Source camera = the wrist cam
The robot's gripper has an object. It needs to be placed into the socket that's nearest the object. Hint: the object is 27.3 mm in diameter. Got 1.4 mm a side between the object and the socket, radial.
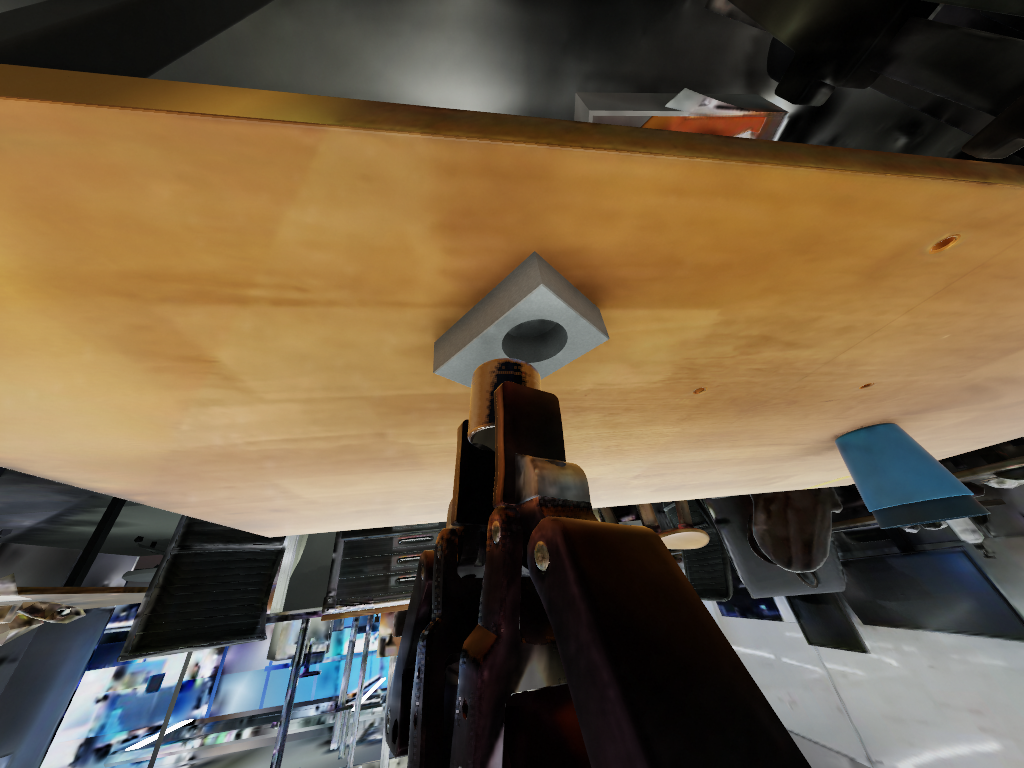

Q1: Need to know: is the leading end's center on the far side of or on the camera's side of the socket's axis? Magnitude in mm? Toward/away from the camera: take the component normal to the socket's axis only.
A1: camera's side, 7 mm
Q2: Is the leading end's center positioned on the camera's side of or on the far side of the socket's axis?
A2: camera's side
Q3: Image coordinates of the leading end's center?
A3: (506, 375)
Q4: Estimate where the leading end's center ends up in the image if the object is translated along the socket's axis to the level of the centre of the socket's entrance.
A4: (501, 337)
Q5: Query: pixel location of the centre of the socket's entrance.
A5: (534, 342)
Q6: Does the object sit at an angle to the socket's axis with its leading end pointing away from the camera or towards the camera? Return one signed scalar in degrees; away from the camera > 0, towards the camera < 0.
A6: 0
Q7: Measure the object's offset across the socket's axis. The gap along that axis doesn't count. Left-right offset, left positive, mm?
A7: 14 mm
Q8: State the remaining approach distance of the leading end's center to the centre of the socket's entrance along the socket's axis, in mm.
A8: 20 mm
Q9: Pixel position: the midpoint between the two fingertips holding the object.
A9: (504, 411)
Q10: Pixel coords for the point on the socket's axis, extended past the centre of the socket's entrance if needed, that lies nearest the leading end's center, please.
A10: (541, 379)
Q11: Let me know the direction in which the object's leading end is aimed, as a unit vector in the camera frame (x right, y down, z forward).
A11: [0.00, -0.85, 0.53]
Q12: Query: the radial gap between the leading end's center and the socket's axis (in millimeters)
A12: 16 mm
